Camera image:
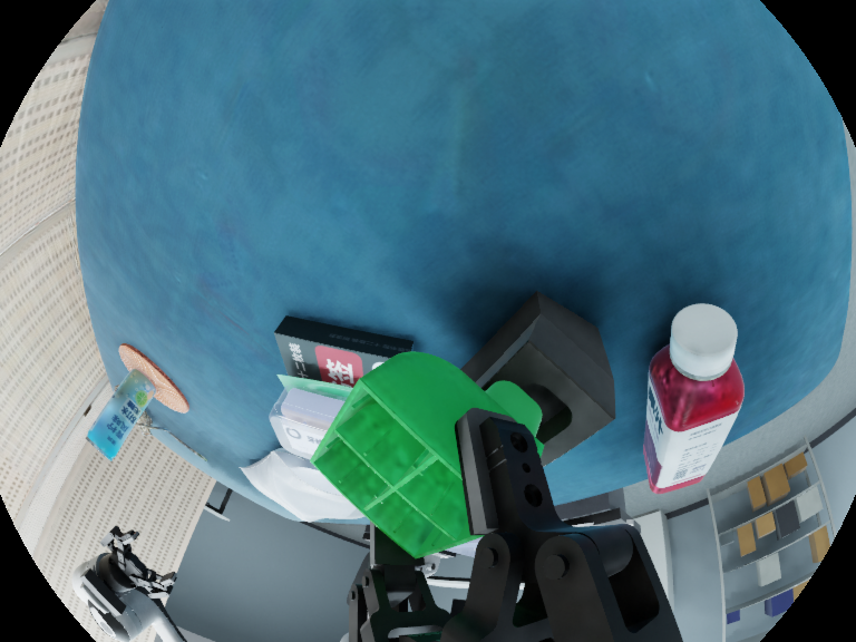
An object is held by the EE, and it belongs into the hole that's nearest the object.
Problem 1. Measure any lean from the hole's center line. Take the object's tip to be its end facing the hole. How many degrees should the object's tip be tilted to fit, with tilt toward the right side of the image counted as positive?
-2°
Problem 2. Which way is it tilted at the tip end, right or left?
right
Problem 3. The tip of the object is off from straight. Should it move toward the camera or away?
toward
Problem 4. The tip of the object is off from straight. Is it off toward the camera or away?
away
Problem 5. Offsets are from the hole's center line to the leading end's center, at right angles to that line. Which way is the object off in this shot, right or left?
It's off to the left.
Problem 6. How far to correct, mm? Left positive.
-12.8 mm
